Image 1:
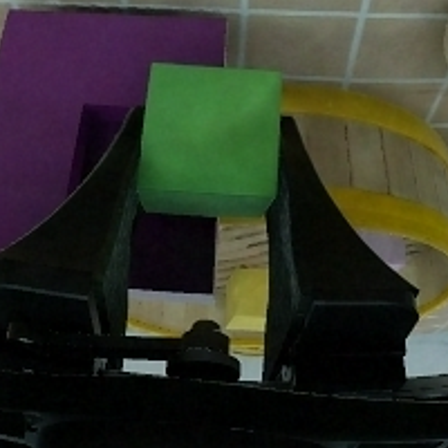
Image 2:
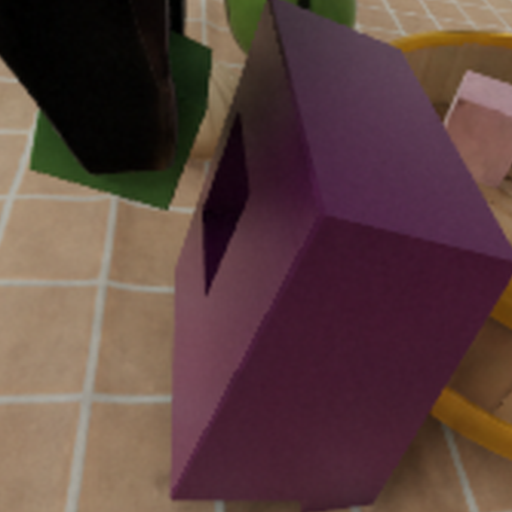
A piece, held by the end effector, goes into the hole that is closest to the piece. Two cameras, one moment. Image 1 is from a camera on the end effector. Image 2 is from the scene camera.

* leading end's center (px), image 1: (207, 162)
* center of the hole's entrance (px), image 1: (128, 157)
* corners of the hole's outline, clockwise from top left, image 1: (80, 103), (190, 109), (182, 215), (65, 205)
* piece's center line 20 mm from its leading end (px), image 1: (210, 143)
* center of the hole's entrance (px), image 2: (222, 203)
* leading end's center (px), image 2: (191, 129)
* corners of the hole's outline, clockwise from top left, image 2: (239, 104), (249, 194), (204, 303), (202, 209)
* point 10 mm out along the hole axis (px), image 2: (182, 193)
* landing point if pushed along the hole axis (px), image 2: (221, 138)
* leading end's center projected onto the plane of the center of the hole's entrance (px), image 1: (208, 170)
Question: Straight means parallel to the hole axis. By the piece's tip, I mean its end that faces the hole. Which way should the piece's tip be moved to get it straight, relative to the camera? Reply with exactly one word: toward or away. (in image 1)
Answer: toward
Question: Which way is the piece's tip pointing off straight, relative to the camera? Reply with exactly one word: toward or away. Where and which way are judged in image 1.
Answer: away
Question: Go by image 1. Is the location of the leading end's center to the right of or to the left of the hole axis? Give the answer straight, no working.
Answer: right
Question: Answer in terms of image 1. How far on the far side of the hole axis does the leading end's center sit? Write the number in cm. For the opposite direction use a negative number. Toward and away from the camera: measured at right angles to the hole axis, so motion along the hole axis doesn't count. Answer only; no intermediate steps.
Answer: -1.11
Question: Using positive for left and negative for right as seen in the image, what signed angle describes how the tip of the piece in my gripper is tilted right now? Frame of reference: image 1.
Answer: 3°
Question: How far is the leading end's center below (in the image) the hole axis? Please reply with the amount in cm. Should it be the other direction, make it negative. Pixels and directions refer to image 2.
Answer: -1.65
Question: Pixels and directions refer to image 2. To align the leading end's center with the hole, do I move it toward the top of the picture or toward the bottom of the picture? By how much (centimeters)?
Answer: 1.65 cm down
